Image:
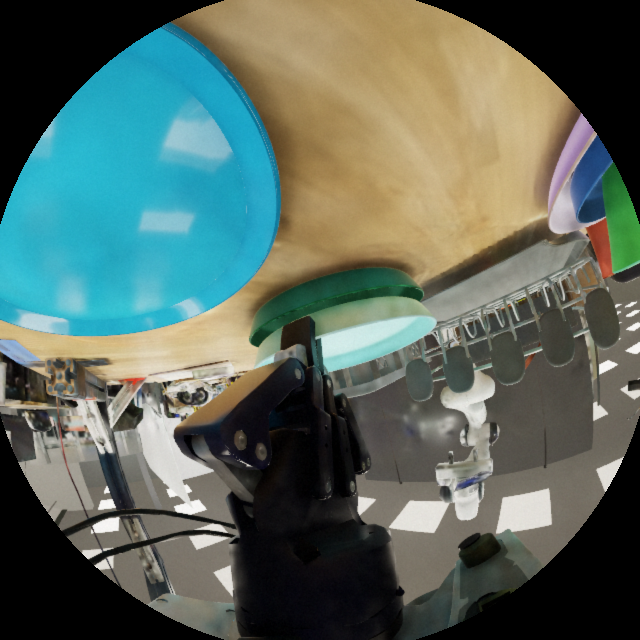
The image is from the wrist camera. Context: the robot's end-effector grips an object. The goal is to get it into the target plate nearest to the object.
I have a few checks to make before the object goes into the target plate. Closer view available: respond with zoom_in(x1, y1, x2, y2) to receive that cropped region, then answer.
zoom_in(160, 160, 520, 520)
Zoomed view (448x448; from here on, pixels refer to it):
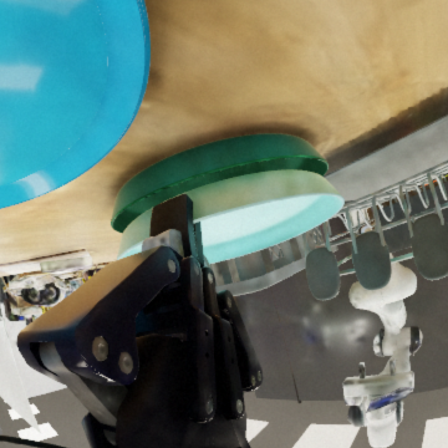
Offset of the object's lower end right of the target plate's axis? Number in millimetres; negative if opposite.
0
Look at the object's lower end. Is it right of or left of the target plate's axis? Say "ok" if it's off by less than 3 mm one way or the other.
ok
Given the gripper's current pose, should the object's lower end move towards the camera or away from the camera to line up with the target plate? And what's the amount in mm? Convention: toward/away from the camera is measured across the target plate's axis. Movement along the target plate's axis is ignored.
Unclear from this view: probably between 4 mm towards and 18 mm away. I'd look again from closer, or from another side.
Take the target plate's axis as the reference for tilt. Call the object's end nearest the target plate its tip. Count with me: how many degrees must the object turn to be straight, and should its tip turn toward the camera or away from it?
6.6 degrees, toward the camera.
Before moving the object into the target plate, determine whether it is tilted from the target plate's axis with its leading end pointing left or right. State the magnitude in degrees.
right, 0.1°
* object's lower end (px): [226, 218]
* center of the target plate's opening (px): [222, 204]
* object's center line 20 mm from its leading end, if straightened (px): [233, 241]
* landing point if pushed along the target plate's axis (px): [222, 204]
